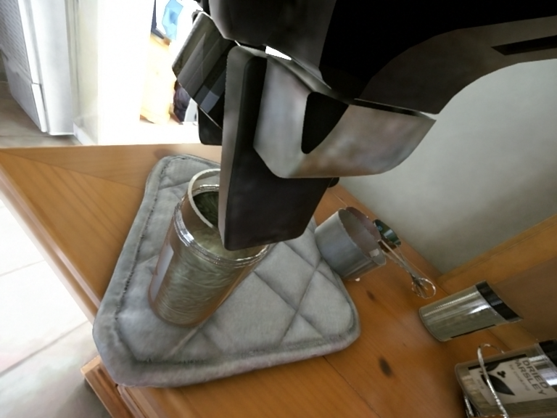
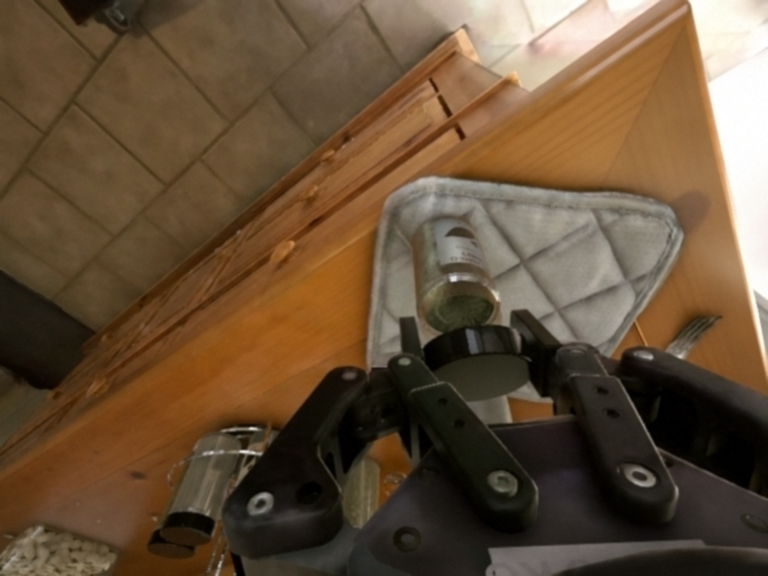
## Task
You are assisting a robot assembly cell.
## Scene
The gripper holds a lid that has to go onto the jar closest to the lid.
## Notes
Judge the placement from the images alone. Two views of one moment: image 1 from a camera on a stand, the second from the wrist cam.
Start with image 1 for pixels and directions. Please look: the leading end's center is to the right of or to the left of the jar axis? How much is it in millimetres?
Left, 8.7 mm
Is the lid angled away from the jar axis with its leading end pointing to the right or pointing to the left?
Left
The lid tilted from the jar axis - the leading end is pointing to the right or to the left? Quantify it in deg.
Left, 11°
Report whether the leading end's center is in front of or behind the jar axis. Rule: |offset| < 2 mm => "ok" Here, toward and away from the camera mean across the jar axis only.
In front
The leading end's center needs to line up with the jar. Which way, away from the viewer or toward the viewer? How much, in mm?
Away, 5.5 mm
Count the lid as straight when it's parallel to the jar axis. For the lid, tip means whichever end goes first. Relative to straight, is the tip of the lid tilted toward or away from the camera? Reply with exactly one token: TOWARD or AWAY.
TOWARD
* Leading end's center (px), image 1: [249, 130]
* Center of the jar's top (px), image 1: [240, 201]
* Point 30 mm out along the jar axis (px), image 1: [278, 138]
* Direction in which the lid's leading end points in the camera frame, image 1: [-0.68, 0.66, 0.34]
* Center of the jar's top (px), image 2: [461, 325]
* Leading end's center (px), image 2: [471, 353]
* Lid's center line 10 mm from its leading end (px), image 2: [476, 375]
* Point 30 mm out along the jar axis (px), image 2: [471, 371]
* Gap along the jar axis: 29.1 mm
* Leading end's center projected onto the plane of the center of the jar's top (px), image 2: [461, 309]
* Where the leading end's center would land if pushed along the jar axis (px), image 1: [216, 198]
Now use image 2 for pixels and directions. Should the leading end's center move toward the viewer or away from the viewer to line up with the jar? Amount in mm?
Away, 10.1 mm
